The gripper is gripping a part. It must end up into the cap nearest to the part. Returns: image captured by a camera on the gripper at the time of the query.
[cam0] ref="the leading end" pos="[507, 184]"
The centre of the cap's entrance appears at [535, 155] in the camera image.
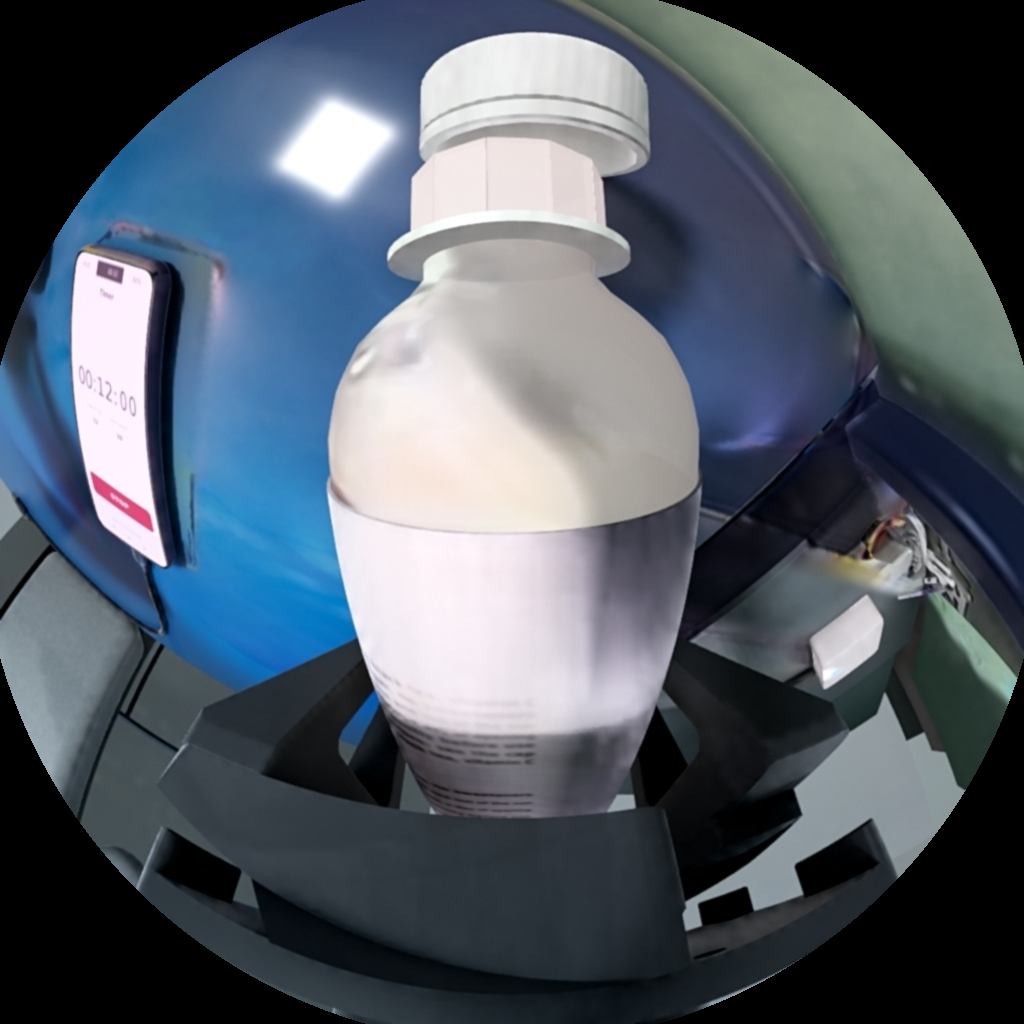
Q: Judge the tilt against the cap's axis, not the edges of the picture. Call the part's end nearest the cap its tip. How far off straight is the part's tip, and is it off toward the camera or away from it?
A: 15°, away from the camera
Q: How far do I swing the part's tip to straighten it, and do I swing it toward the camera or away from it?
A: 15°, toward the camera
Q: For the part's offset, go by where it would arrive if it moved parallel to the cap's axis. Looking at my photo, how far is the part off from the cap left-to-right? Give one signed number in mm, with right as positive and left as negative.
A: -5 mm
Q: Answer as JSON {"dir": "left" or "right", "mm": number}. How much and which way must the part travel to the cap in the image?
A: {"dir": "right", "mm": 5}
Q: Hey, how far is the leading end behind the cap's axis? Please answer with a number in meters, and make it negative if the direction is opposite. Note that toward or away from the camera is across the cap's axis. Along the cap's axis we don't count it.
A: 0.002
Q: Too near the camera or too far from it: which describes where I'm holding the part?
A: Too far from it.
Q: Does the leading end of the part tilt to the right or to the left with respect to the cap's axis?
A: Left
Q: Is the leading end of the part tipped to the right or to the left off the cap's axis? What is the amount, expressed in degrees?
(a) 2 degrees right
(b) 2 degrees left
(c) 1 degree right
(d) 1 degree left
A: b
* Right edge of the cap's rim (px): [634, 165]
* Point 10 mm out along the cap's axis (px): [535, 204]
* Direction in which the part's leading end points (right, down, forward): [-0.02, -0.92, -0.39]
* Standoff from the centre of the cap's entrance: 0.006 m
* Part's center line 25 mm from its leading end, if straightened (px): [507, 310]
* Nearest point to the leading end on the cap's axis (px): [535, 182]
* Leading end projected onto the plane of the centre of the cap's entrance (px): [507, 157]
